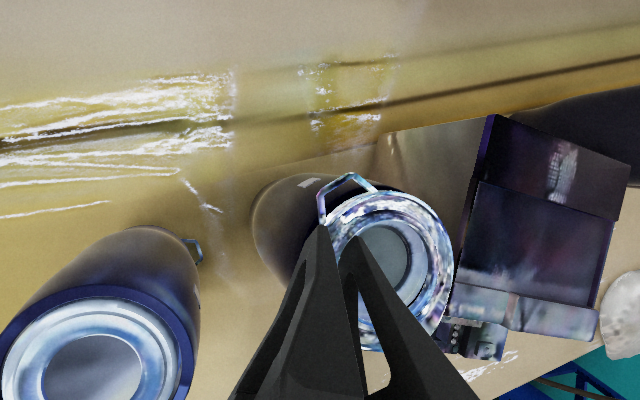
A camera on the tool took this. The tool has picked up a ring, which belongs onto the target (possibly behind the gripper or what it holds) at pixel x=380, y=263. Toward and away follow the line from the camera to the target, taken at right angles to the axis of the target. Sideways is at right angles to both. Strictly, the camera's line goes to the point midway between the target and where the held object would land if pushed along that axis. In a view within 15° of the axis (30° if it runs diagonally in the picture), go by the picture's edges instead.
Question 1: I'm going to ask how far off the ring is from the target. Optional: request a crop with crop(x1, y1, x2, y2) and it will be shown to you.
crop(210, 110, 500, 400)
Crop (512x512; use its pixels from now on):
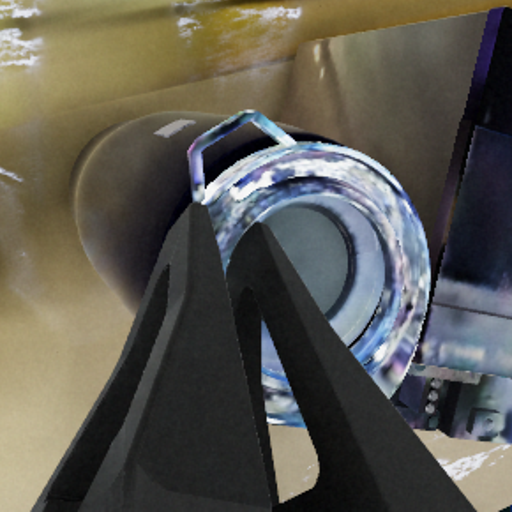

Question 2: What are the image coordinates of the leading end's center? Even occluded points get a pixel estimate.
(294, 276)

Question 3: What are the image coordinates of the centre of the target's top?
(300, 270)

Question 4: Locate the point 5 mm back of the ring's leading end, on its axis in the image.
(303, 281)

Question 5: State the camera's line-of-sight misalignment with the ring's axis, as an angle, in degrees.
30 degrees

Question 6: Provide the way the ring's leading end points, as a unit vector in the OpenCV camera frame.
[-0.30, -0.10, 0.95]

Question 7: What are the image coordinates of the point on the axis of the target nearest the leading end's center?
(315, 277)

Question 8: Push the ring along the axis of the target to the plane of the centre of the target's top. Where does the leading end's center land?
(280, 268)

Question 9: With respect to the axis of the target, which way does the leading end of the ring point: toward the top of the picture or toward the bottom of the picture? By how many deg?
Up, 1 degree

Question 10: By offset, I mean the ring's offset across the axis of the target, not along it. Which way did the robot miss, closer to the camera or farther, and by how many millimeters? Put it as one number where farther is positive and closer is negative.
-5 mm

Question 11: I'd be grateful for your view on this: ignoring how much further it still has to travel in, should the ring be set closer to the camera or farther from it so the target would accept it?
farther

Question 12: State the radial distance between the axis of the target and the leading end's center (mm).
6 mm
